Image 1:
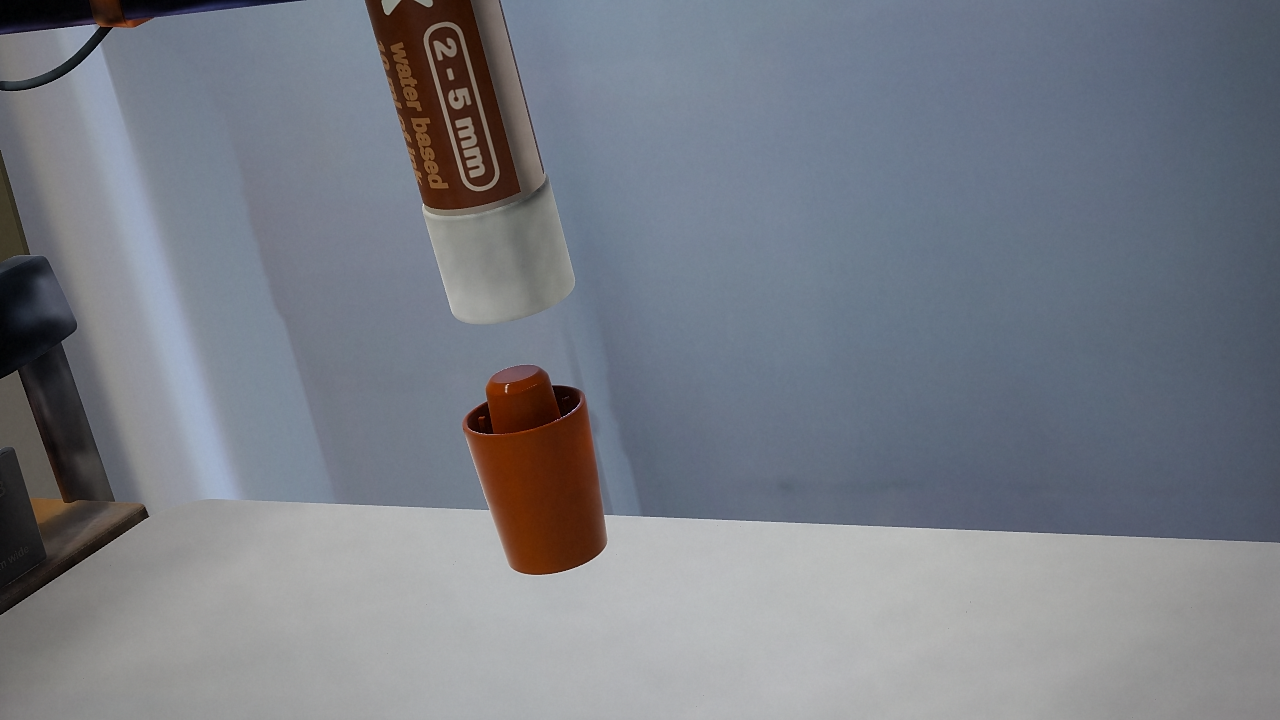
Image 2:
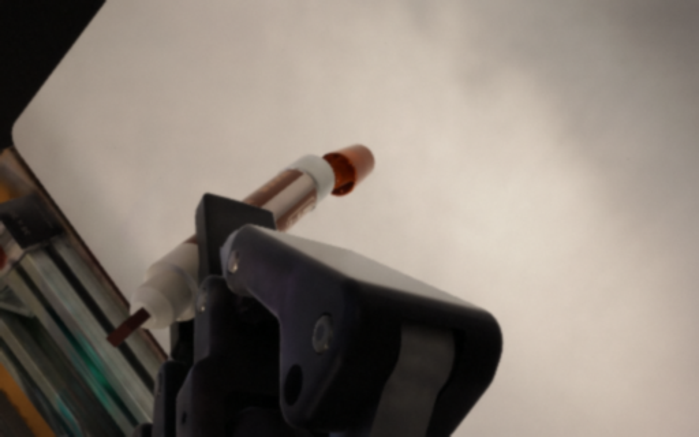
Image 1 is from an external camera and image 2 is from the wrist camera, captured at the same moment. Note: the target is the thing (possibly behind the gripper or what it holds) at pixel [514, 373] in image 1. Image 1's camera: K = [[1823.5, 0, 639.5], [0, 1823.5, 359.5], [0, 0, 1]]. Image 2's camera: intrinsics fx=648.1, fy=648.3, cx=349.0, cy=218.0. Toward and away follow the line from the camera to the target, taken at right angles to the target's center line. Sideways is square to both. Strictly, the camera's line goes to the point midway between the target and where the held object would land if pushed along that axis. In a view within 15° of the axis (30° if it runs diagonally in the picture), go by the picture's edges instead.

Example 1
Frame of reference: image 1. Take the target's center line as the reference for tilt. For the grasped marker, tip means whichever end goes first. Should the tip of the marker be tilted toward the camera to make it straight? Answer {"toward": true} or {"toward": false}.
{"toward": true}
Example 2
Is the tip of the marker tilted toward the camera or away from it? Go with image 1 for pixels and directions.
away
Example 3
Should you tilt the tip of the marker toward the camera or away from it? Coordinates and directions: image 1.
toward
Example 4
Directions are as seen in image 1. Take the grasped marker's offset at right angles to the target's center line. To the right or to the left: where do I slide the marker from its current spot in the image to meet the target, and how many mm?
To the left, 2.4 mm
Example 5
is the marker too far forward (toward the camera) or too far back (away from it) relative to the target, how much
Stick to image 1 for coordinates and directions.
too far back, 2.8 mm
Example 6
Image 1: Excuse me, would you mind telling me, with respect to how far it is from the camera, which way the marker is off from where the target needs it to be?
Too far from the camera
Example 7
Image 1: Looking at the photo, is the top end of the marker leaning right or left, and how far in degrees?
Left, 1.6°
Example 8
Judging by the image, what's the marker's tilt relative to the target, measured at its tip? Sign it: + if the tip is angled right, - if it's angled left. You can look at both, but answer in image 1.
1.6°
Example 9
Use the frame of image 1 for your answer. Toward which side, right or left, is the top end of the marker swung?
left
